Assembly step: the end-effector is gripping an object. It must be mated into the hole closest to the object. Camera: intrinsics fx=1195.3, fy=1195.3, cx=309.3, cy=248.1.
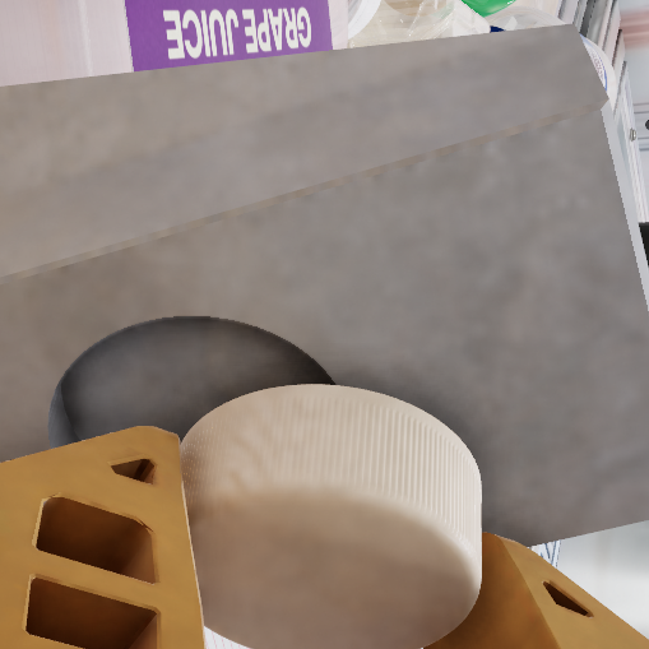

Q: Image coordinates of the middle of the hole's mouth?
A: [200, 440]

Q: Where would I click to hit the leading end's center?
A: [326, 484]

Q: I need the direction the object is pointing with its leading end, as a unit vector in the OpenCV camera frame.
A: [0.08, -0.68, 0.73]

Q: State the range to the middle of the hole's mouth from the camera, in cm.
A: 14.6 cm

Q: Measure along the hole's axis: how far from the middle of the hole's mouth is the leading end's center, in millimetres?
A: 4.5 mm

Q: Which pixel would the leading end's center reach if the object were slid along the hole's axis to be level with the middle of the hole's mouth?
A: [327, 457]

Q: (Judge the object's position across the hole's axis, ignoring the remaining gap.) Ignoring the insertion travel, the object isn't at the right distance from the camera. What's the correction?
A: Bring it closer to the camera.

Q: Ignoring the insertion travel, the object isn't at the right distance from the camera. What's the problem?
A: It's too far from the camera.

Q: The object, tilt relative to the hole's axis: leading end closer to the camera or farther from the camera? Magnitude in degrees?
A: 11° closer

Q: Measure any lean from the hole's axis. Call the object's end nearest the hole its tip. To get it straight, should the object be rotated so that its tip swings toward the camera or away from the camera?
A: Away from the camera

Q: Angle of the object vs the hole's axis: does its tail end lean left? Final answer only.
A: yes

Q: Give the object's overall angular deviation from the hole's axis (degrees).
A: 11
